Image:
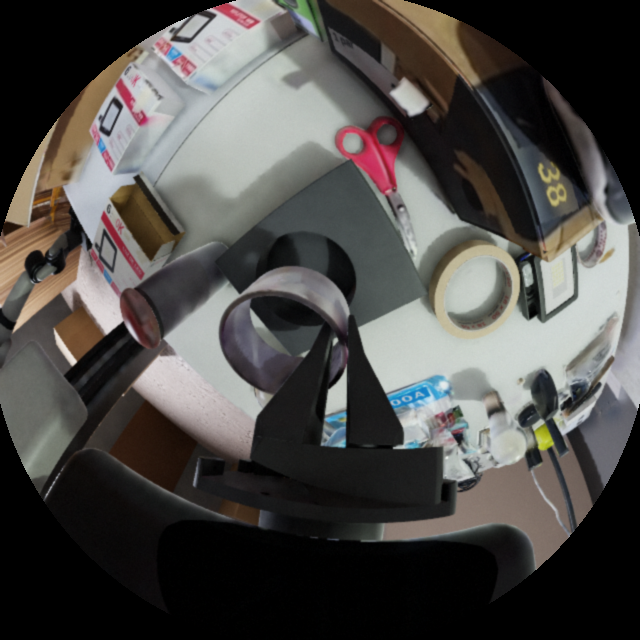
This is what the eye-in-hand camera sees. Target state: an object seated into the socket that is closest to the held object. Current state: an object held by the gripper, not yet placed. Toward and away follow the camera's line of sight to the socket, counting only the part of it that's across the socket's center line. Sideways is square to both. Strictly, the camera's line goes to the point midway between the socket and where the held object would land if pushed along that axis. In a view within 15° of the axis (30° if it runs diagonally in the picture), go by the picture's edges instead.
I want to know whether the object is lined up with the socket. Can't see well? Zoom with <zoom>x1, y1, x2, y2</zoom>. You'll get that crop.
<zoom>200, 200, 430, 430</zoom>
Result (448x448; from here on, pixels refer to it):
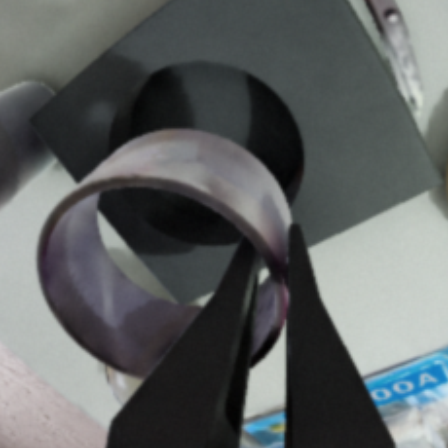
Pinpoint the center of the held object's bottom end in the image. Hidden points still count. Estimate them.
(186, 229)
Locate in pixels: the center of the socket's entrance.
(202, 160)
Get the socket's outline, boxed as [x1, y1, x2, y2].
[108, 61, 304, 246]
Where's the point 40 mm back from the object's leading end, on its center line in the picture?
(157, 293)
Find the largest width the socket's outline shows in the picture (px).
199 px
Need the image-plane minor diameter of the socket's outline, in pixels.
180 px
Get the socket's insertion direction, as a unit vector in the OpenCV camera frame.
[0.14, -0.51, 0.85]
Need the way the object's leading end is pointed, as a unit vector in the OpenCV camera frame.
[0.13, -0.49, 0.86]
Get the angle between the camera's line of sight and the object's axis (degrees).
32°
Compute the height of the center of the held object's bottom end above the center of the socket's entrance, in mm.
22 mm
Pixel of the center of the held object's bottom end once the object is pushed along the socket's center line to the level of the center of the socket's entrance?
(198, 203)
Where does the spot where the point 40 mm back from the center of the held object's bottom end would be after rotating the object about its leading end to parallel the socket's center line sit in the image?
(156, 296)
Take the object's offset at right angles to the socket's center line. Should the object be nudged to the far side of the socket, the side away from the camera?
No
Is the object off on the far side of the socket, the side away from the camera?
Yes
